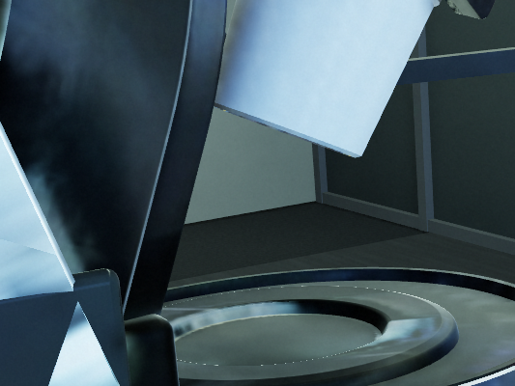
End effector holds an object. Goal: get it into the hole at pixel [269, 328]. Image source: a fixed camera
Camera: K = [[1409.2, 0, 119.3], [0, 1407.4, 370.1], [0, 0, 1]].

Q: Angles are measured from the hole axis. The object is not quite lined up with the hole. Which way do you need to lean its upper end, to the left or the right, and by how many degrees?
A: To the left, 25°
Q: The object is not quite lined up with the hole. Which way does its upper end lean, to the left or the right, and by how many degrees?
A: To the right, 25°
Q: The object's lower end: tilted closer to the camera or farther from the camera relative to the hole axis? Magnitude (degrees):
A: Closer, 8°
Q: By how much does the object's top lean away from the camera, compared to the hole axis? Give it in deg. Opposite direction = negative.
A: 8
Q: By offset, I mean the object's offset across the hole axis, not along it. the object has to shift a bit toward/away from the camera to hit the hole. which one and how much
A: toward, 7 mm
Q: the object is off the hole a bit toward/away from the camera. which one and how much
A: away, 7 mm
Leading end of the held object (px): [283, 131]
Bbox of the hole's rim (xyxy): [154, 298, 389, 363]
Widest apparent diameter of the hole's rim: 236 px
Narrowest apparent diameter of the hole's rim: 63 px
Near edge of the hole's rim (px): [271, 362]
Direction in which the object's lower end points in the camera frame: [-0.34, 0.92, 0.18]
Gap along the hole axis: 0.044 m
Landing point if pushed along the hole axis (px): [297, 318]
